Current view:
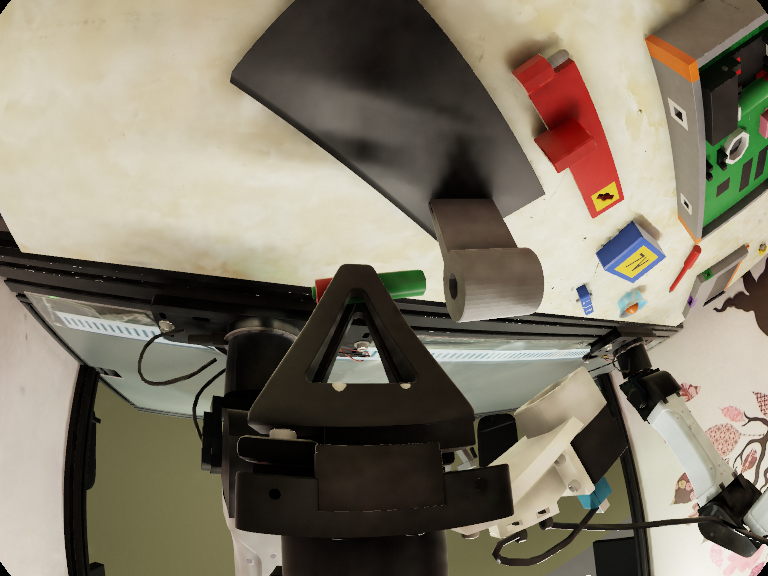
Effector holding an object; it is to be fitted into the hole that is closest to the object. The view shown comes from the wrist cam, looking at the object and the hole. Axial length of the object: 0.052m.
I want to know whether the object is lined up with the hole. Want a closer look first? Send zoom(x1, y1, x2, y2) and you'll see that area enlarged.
zoom(370, 230, 470, 330)
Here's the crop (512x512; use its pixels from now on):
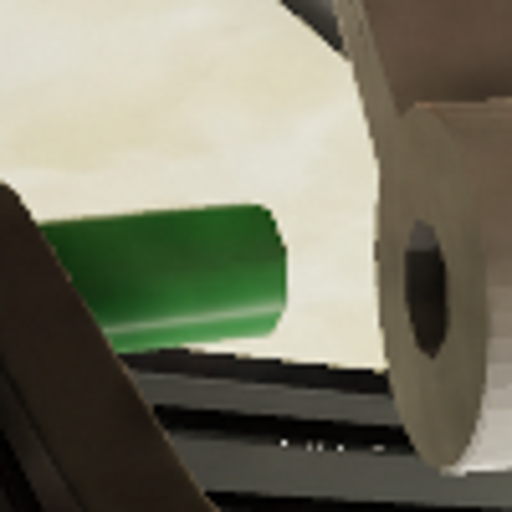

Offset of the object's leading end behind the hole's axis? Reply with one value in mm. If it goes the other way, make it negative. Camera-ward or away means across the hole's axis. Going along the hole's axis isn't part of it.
-0.8

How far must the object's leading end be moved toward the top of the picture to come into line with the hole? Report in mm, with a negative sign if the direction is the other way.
-3.1

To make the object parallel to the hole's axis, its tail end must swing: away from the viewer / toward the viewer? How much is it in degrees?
8.3 deg away
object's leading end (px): (266, 267)
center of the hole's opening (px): (425, 288)
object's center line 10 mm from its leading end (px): (165, 277)
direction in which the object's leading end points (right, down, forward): [0.97, -0.10, 0.24]
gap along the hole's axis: 15.7 mm
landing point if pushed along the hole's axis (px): (426, 256)
